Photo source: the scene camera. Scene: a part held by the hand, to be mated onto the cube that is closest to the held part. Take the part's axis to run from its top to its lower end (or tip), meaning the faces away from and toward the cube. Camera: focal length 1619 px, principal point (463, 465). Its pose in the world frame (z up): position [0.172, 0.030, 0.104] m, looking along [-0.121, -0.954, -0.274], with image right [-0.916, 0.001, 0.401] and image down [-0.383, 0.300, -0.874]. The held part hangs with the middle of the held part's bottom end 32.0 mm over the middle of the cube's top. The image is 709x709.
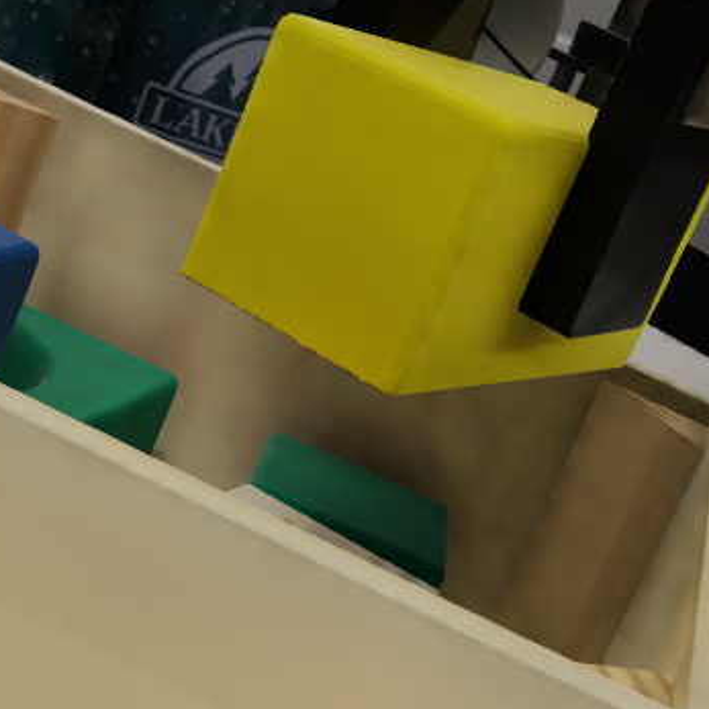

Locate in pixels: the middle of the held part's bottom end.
(425, 325)
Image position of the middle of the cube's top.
(297, 559)
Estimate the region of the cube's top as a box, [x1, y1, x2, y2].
[126, 479, 449, 656]
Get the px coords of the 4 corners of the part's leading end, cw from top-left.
(173, 271), (447, 271), (626, 369), (393, 401)
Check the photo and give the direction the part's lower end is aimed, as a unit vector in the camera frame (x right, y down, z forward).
[-0.38, 0.87, 0.31]
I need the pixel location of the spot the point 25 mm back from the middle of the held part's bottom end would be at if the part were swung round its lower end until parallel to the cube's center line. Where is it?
(513, 125)
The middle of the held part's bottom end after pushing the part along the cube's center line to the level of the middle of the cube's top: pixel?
(321, 562)
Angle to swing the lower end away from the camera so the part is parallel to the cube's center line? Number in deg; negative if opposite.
-1.8
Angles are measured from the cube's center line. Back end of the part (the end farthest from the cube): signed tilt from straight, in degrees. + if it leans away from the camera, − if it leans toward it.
-1.8°
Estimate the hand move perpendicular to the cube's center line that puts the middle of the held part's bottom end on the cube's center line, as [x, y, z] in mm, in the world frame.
[2.9, 2.3, 0.0]
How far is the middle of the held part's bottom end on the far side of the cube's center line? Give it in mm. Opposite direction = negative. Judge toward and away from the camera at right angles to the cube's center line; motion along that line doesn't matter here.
2.5
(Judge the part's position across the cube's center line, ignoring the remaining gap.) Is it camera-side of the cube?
No.
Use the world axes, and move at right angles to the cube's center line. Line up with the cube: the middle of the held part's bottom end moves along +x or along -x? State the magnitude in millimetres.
+x, 2.9 mm
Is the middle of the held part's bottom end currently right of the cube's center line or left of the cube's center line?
right
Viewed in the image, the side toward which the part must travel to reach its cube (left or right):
Left
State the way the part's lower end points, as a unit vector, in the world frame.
[-0.02, -0.03, -1.00]
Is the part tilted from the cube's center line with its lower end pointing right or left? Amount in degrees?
right, 1.2°
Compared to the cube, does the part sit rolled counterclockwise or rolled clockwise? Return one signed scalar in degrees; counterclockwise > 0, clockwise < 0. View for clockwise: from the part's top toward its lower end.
-9.4
